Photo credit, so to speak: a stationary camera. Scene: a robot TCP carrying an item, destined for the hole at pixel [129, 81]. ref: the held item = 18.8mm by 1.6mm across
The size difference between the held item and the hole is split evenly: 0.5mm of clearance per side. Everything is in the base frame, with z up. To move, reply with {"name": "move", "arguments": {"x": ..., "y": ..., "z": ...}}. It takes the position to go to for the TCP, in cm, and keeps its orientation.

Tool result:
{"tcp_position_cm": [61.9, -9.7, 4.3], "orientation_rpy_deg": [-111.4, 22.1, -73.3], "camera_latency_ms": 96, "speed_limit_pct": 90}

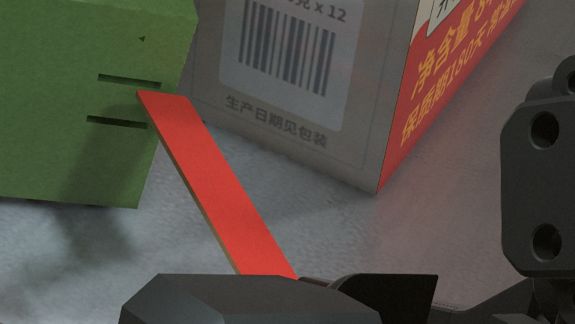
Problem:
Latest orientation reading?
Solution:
[-111.4, 22.1, -73.3]

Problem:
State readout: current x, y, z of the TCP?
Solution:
[61.9, -9.7, 4.3]

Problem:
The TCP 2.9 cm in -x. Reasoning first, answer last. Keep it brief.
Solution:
Now at [61.9, -9.7, 4.3]
Move by [-2.9, 0.0, 0.0]
x: 61.9 - 2.9 = 59.0
y: -9.7 + 0.0 = -9.7
z: 4.3 + 0.0 = 4.3
Answer: {"name": "move", "arguments": {"x": 59.0, "y": -9.7, "z": 4.3}}
